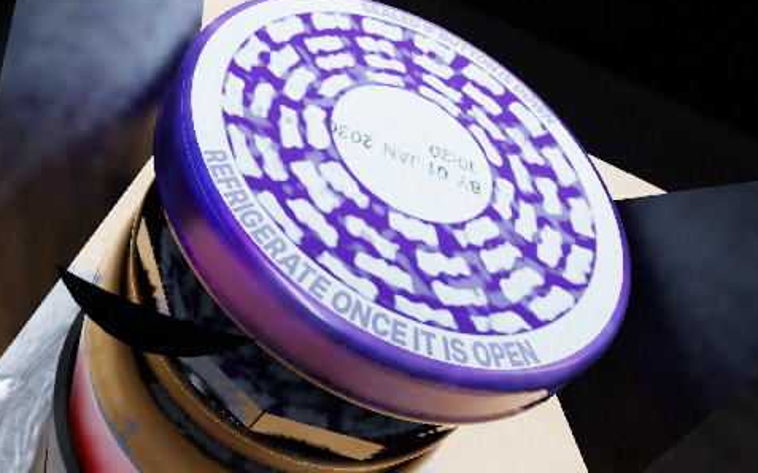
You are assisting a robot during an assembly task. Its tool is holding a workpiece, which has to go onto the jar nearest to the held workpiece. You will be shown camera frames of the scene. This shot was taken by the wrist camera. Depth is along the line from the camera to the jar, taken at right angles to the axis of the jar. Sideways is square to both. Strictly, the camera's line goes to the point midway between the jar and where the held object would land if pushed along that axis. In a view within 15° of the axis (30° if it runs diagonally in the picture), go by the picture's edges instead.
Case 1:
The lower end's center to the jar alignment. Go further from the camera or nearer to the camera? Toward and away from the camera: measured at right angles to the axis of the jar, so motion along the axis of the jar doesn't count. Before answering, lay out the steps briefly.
Lower end at (385, 185), jar at (346, 231)
Gap along the axis ≈ 9.2 mm
Pushed straight on, it lands at (359, 219)
Its miss has a component of 17.6 px further from the camera
Scale that way ≈ 5.01 px/mm
Offset = 17.6 / 5.01 = 3.5 mm
Final answer: Nearer

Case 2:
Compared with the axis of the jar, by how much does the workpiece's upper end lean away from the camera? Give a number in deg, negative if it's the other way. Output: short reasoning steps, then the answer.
If it were straight, the workpiece would be seen about 45° from end-on
It's seen about 49° from end-on
Its upper end leans 49 - 45 = 4° further from the camera, so its lower end points nearer to the camera
Final answer: 4

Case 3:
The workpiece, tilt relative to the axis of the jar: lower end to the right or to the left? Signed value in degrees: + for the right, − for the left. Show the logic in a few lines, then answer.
Lower end at (385, 185)
10 mm back along its center line: (420, 139)
If it were straight, that would be at (417, 141)
The difference has a component of 1.1 px to the right
At about 7.74 px/mm, that's 1.1 / 7.74 = 0.1 mm
Its upper end leans asin(0.1 / 10) = 1° that way, so its lower end points to the left
Final answer: -1

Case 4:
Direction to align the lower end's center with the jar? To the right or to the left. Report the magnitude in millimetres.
0.5 mm left

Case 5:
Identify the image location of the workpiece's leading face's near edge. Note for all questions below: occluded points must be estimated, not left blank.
(262, 352)

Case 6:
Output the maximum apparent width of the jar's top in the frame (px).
414

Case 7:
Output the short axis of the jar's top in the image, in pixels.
316

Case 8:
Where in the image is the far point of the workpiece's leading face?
(456, 87)

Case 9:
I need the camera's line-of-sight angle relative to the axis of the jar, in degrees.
40

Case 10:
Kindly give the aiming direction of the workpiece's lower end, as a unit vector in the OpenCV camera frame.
[-0.34, 0.63, 0.70]
